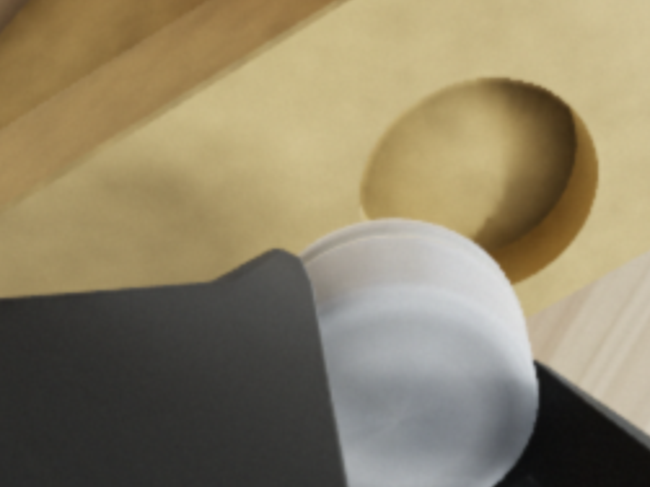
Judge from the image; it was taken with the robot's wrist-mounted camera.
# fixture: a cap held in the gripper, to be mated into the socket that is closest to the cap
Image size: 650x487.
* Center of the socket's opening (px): (482, 195)
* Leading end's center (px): (393, 338)
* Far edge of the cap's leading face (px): (432, 437)
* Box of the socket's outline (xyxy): [359, 78, 597, 293]
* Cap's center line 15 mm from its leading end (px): (399, 413)
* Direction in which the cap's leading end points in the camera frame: [-0.15, -0.45, 0.88]
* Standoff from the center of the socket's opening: 23 mm
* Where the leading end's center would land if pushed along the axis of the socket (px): (368, 232)
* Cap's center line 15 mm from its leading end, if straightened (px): (416, 431)

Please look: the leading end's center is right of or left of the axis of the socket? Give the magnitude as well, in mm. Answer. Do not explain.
Left, 17 mm

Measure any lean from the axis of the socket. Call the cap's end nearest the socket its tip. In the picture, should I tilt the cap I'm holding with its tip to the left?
Yes

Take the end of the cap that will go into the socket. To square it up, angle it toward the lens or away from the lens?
Toward the lens

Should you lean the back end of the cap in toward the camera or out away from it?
away
